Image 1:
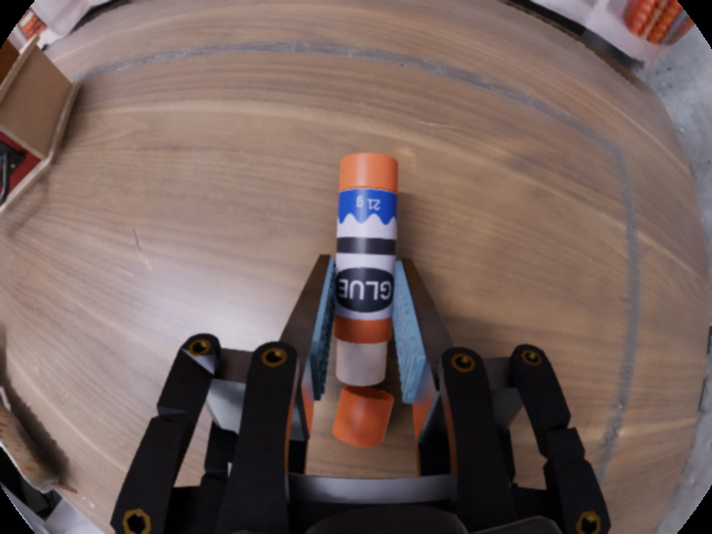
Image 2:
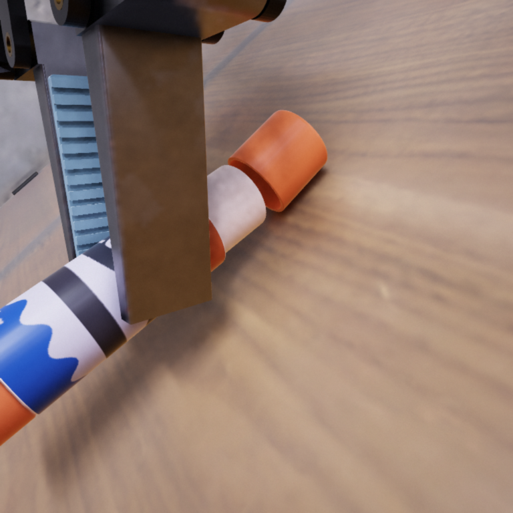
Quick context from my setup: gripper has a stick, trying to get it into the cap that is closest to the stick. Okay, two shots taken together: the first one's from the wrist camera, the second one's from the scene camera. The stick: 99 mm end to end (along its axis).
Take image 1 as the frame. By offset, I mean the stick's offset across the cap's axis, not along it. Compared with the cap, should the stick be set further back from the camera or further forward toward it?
Further back
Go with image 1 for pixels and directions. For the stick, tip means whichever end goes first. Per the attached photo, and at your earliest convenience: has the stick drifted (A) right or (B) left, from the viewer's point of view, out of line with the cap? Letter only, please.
B
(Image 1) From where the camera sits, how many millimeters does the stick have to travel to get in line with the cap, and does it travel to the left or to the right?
6 mm, to the right
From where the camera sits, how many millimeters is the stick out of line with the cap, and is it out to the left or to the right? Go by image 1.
6 mm, to the left
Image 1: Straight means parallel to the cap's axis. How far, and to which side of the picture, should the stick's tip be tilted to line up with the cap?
9° to the left
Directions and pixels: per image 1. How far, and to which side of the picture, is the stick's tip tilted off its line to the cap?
9° to the right
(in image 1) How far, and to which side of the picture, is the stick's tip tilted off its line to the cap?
9° to the right
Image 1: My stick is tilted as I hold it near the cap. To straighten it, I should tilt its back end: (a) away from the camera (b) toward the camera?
a
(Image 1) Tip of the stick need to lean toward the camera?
Yes
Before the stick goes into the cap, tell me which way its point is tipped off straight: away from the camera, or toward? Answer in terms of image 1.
Away
